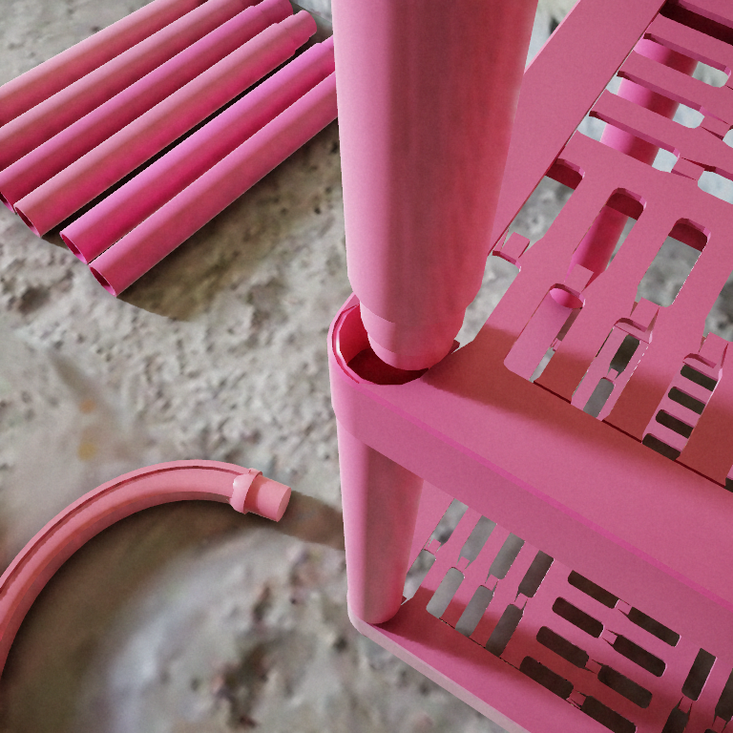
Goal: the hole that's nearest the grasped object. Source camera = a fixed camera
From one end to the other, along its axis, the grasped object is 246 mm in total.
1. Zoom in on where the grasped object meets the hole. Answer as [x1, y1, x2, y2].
[210, 70, 590, 450]
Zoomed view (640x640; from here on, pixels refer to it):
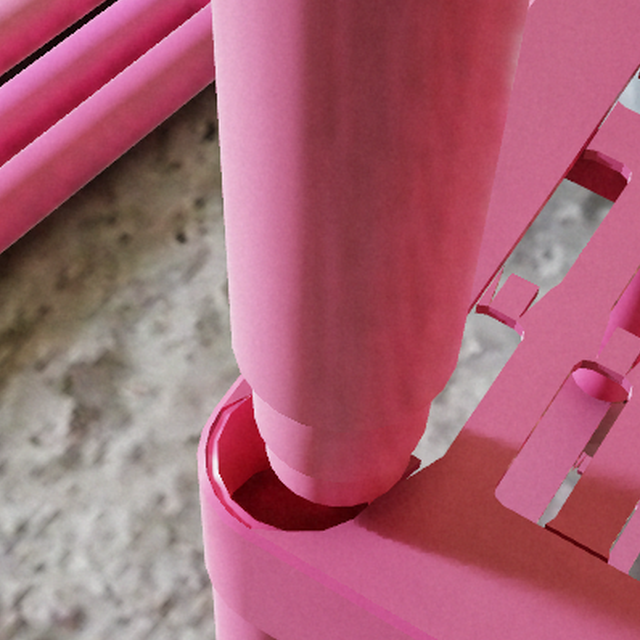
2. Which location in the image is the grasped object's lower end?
(338, 440)
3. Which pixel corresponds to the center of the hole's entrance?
(302, 455)
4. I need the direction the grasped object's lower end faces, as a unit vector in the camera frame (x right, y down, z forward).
[0.01, 0.44, 0.90]
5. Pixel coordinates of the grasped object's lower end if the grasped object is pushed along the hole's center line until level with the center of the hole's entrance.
(337, 452)
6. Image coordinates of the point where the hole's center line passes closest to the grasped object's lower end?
(303, 443)
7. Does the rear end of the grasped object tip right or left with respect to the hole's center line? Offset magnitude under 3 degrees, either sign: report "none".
none
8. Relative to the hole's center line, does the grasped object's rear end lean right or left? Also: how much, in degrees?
1 degree left
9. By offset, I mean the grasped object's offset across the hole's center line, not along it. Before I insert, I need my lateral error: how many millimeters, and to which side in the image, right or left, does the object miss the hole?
4.3 mm, right
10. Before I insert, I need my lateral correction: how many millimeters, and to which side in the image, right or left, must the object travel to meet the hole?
4.3 mm, left
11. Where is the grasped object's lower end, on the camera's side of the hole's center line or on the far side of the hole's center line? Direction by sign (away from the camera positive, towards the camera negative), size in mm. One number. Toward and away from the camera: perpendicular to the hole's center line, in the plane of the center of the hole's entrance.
+0.7
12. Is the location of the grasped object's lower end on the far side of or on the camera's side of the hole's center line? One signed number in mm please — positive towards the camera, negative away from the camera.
-0.7
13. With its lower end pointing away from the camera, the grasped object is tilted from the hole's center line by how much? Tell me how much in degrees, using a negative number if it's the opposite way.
+1
